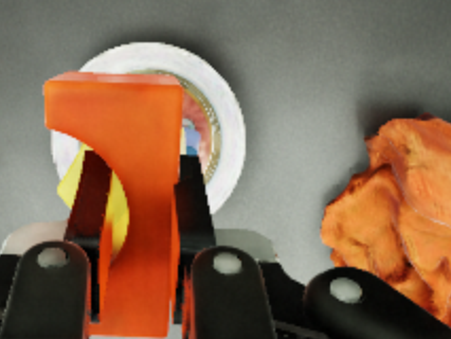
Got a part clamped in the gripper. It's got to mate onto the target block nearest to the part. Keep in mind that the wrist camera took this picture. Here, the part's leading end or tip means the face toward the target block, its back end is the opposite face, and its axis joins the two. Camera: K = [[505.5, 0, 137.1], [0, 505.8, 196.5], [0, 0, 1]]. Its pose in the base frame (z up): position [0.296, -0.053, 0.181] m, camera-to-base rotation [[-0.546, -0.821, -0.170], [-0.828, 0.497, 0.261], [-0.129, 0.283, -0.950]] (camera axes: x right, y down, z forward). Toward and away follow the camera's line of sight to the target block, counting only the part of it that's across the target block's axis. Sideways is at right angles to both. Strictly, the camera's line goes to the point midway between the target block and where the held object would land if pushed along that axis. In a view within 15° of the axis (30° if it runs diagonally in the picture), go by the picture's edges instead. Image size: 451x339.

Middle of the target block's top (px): (121, 189)
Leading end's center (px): (117, 184)
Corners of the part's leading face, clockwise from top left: (64, 70), (176, 75), (164, 284), (65, 279)
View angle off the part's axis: 16°
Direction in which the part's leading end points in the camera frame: [0.02, -0.30, 0.95]
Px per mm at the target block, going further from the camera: 3.1
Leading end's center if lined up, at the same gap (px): (113, 202)
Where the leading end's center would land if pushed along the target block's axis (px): (125, 172)
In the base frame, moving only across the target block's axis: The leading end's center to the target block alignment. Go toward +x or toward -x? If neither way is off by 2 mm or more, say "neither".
-x
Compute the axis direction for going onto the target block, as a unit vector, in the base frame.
[0.00, 0.00, -1.00]
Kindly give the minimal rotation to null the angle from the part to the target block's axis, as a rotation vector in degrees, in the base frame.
[-5, 4, 0]
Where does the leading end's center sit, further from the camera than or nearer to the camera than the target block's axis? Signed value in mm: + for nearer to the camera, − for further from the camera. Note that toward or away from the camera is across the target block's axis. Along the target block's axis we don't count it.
+5
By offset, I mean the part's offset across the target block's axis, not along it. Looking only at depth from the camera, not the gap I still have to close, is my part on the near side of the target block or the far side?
It's on the near side.
